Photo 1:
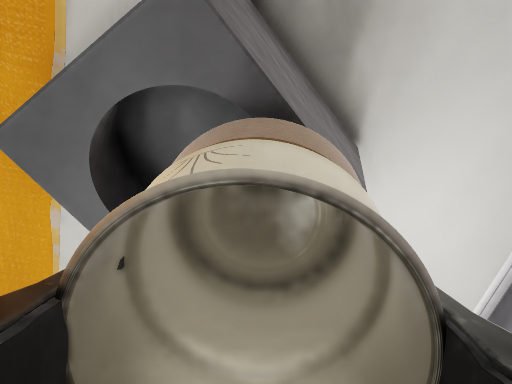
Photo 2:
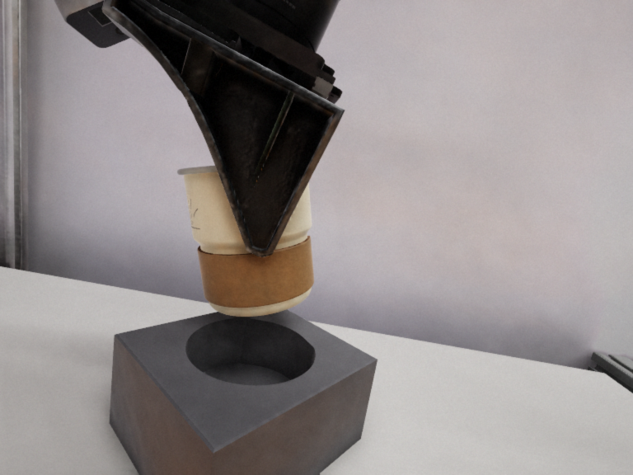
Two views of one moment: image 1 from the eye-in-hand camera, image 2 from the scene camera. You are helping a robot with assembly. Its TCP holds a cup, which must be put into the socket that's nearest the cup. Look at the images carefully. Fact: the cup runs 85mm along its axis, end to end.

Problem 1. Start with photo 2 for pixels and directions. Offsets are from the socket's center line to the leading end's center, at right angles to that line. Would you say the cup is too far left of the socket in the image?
No
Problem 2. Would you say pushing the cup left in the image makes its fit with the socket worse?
No
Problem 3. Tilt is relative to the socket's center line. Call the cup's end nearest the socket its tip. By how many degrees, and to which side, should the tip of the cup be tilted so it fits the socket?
13° to the left
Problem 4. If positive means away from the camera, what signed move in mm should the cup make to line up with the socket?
-31.0 mm
